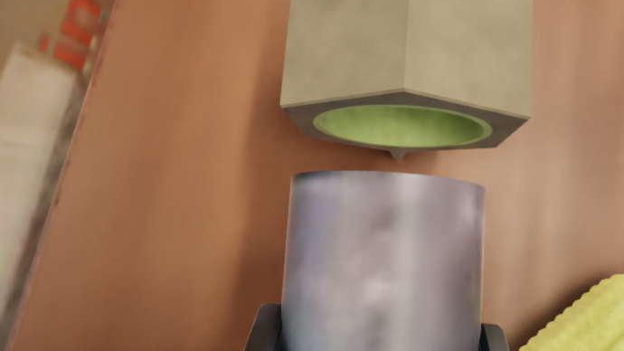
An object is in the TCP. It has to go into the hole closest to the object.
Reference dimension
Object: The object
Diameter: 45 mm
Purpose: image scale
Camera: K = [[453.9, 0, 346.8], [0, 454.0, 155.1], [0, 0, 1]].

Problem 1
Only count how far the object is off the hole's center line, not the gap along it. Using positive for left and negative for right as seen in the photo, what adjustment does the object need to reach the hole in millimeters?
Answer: -2.7 mm

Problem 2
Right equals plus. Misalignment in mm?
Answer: -2.7 mm

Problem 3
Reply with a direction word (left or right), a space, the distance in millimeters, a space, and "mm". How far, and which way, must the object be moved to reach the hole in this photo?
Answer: right 2.7 mm

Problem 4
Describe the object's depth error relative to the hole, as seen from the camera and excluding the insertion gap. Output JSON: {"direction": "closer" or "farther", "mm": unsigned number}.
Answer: {"direction": "closer", "mm": 21.0}
